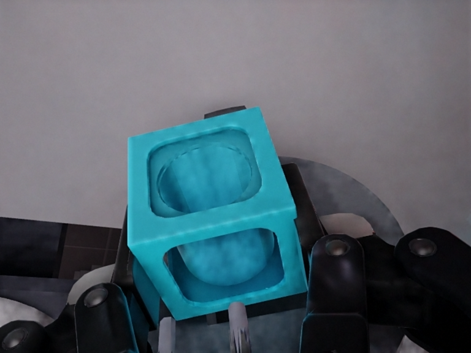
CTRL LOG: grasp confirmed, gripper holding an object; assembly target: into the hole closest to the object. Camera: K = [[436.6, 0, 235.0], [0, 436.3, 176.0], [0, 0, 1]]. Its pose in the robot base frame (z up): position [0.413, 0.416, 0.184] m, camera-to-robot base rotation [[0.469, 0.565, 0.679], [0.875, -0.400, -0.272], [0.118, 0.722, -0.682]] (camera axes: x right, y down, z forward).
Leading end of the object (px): (230, 251)
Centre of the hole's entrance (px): (257, 260)
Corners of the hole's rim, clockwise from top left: (195, 225), (299, 202), (332, 302), (207, 329)
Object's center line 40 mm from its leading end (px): (204, 178)
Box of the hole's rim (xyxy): [195, 202, 332, 329]
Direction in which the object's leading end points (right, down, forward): [0.18, 0.67, 0.71]
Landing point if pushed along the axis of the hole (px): (237, 275)
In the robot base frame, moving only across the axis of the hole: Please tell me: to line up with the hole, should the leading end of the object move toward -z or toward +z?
-z
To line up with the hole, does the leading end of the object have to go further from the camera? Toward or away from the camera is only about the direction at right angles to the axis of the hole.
Yes
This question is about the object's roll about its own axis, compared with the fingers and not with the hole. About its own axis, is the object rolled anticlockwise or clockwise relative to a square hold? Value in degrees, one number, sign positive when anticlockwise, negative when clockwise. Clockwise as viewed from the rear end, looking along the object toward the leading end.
2.3
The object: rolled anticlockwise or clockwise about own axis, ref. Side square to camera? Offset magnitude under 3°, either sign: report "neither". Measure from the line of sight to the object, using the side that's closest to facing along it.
Clockwise
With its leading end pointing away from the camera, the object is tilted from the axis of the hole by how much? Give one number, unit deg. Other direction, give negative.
-1.3
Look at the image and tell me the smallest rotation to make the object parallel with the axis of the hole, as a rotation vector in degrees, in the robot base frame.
[0, 1, -1]
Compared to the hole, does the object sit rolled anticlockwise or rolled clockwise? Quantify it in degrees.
Anticlockwise, 1.4°
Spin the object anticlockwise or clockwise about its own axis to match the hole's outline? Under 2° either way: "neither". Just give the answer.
neither
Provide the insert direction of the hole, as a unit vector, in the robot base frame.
[0.95, -0.33, 0.00]
